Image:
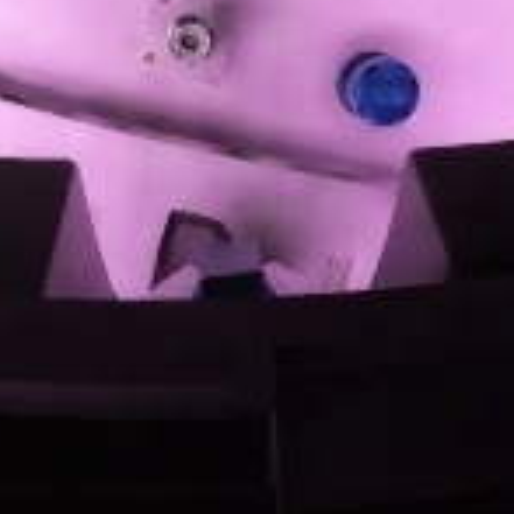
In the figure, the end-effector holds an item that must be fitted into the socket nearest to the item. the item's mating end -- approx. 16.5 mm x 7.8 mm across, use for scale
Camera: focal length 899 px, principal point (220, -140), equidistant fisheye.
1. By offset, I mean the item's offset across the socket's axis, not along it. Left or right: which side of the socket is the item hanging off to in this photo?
right

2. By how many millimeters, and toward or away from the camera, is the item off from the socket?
3 mm away from the camera.

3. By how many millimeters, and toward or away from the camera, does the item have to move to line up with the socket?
3 mm toward the camera.

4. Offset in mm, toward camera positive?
-3 mm

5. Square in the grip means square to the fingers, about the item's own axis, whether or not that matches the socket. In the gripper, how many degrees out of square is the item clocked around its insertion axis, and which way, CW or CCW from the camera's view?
7° CCW

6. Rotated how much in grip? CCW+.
+7°

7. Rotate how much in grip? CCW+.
-7°

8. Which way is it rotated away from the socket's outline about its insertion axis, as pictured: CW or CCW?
CCW
